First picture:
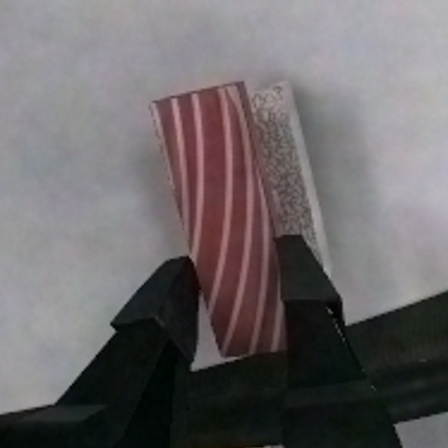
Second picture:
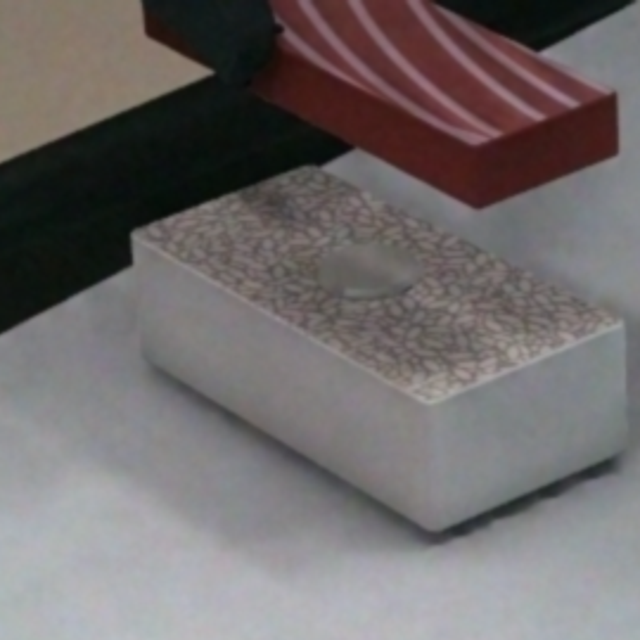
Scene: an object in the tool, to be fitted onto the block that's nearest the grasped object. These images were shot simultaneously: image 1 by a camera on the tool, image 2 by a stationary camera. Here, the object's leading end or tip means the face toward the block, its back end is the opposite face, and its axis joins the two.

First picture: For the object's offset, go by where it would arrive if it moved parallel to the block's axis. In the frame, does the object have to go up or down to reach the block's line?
It has to go down in the frame.
